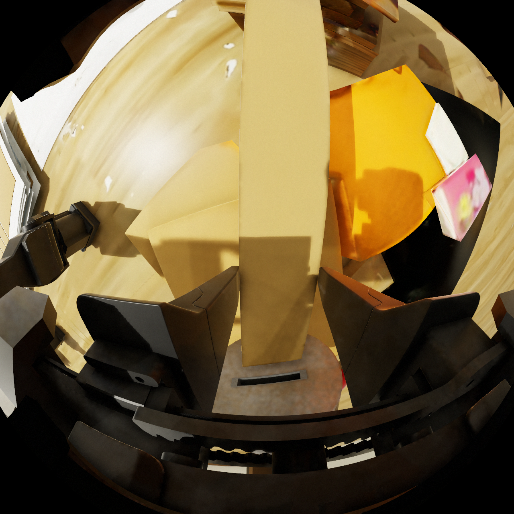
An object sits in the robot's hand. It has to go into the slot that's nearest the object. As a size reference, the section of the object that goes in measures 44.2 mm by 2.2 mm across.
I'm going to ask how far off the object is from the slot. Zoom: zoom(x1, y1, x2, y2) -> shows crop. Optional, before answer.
zoom(80, 120, 370, 410)
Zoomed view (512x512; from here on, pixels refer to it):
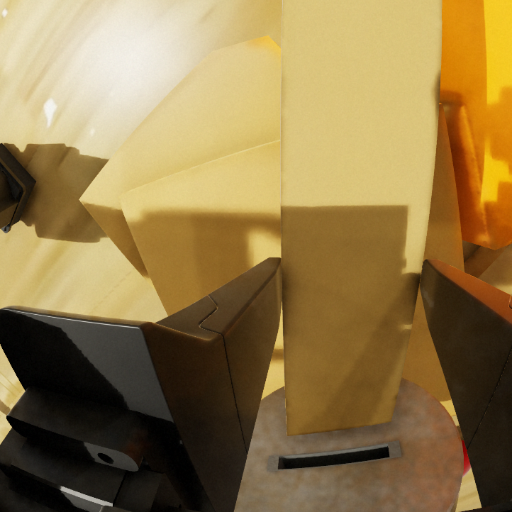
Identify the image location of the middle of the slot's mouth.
[332, 458]
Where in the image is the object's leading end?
[339, 429]
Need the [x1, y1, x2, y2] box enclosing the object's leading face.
[286, 420, 390, 436]
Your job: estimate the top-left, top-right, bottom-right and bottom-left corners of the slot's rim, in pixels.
[279, 456], [387, 443], [389, 457], [277, 469]
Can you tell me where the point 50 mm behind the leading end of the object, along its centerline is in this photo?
[349, 337]
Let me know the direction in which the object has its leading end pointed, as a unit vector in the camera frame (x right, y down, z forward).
[-0.02, 0.92, 0.38]
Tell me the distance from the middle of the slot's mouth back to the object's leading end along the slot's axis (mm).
14 mm
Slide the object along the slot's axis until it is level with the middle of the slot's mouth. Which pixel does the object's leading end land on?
[345, 445]
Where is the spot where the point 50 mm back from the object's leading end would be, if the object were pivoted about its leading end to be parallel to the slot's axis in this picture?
[312, 344]
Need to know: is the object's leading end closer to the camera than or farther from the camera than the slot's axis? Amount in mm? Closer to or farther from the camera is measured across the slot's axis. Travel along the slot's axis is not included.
Farther, 4 mm
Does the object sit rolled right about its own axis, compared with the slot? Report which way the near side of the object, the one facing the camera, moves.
Yes
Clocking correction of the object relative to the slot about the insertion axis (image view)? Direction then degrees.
CW 10 deg
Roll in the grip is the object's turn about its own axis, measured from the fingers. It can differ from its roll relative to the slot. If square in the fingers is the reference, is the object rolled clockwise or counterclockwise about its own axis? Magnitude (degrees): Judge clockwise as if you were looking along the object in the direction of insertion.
Counterclockwise, 10°
